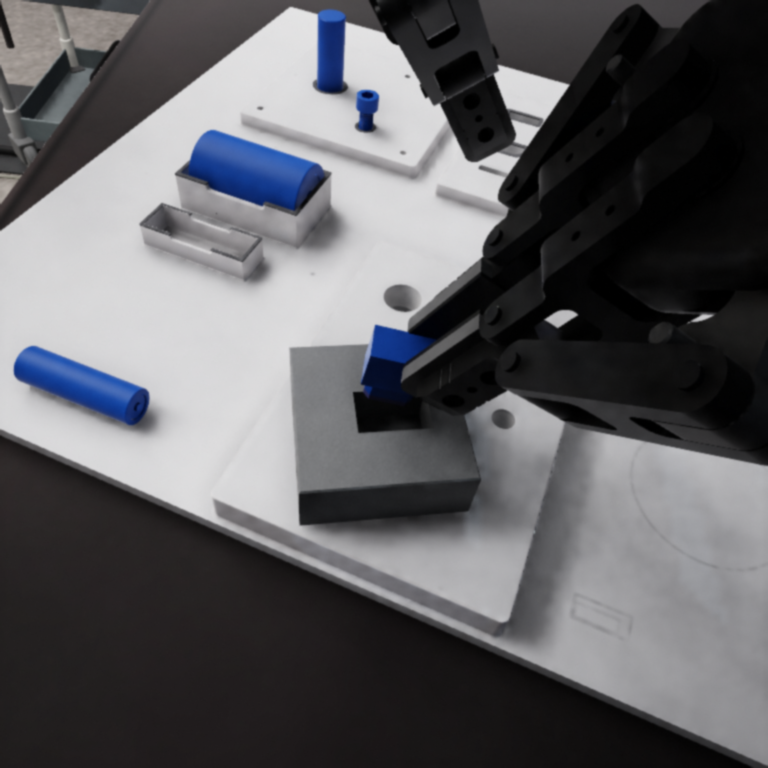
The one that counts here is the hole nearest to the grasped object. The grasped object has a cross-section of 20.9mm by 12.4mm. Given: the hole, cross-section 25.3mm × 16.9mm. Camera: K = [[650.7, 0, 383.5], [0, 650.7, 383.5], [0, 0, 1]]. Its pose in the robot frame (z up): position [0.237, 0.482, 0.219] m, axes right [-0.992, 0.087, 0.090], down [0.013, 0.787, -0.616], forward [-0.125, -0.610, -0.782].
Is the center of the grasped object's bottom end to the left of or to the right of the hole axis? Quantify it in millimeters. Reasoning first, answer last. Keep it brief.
Lower end at (387, 392), hole at (392, 409)
Gap along the axis ≈ 3.0 mm
Pushed straight in, it lands at (386, 397)
Its miss has a component of 8.0 px to the left
Scale that way ≈ 2.94 px/mm
Offset = 8.0 / 2.94 = 2.7 mm
Answer: 2.7 mm left
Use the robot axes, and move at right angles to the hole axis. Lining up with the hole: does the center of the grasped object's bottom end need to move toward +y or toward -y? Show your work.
Move to the right ≈ 2.7 mm, along [-0.98, 0.22, 0.00]
Move away from the viewer ≈ -4.6 mm, along [-0.22, -0.98, 0.00]
y: 2.7 × 0.22 + -4.6 × -0.98 = 5.1 mm
Answer: +y
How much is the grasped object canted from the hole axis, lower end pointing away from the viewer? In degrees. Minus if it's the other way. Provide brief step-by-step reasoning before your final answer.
If it were straight, the grasped object would be seen about 38° from end-on
It's seen about 35° from end-on
Its rear end leans 38 - 35 = 3° toward the viewer, so its lower end points away from the viewer
Answer: +3
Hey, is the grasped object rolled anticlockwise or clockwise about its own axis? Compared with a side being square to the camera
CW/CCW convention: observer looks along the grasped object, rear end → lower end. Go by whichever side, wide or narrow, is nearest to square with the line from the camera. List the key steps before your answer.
Across its lower end, its midline runs from (363, 387) to (411, 397)
Square to the camera, that would run from (365, 383) to (410, 401)
So it's rolled about 12° anticlockwise
Answer: Anticlockwise
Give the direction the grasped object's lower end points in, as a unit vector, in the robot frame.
[0.12, -0.08, -0.99]
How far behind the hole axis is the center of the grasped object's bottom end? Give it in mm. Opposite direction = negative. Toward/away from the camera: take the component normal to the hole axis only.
+4.6
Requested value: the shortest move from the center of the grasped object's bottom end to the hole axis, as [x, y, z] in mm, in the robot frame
[-1.6, 5.1, 0.0]
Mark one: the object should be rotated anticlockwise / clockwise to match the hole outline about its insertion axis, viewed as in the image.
anticlockwise
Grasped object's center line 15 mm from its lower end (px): (397, 367)
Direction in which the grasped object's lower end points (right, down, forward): [-0.21, 0.55, 0.81]
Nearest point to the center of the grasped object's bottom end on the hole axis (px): (393, 404)
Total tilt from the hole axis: 8 deg
